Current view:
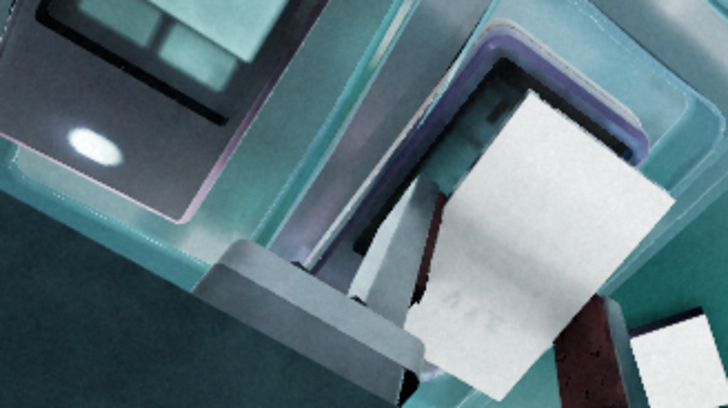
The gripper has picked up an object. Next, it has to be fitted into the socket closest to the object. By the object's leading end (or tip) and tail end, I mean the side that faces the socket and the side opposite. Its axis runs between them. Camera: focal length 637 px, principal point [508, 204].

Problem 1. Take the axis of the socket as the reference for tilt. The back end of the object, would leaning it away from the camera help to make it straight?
Yes
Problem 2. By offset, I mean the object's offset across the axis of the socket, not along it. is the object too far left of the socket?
no
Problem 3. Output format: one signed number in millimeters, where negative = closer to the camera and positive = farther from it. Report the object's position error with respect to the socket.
1.1
